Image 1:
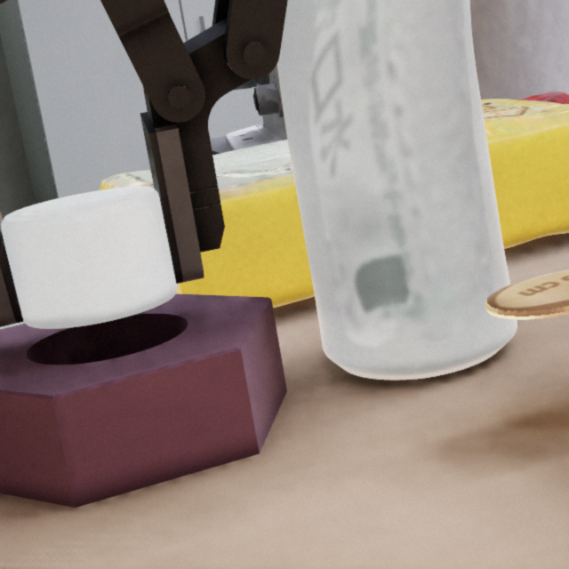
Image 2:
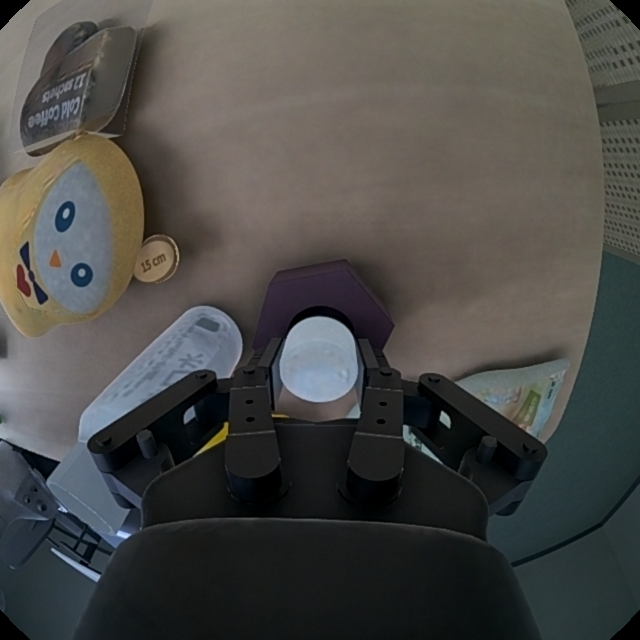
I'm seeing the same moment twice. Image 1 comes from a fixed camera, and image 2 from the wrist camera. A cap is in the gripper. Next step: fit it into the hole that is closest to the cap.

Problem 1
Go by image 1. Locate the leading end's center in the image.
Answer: [100, 306]
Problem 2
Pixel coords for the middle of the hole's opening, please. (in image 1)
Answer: [107, 337]
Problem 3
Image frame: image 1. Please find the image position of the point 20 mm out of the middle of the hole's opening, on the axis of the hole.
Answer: [90, 256]
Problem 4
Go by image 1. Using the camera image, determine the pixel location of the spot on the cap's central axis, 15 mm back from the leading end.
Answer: [88, 244]
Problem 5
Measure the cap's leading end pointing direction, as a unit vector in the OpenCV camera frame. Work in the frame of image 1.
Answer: [0.17, 0.96, 0.21]
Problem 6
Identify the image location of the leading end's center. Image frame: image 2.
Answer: [320, 347]
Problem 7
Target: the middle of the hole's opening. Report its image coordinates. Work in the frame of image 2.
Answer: [321, 337]
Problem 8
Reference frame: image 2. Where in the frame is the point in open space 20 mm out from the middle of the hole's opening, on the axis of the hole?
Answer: [319, 356]
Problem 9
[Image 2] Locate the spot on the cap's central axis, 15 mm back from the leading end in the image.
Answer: [319, 362]
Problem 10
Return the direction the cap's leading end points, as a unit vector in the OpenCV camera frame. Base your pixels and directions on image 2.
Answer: [0.05, -0.43, 0.90]
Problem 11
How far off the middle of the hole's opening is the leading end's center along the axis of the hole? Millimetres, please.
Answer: 7 mm
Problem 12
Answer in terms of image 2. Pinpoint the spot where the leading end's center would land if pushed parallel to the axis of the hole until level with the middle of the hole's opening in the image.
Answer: [321, 340]
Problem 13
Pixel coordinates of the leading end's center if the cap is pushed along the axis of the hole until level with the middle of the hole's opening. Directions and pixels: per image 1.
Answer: [107, 336]
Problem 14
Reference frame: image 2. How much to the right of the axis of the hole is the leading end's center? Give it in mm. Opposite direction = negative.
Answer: 0
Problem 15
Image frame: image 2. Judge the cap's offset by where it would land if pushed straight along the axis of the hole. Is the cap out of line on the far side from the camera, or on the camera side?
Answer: On the far side from the camera, 2 mm.
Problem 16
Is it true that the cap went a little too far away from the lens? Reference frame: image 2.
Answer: Yes
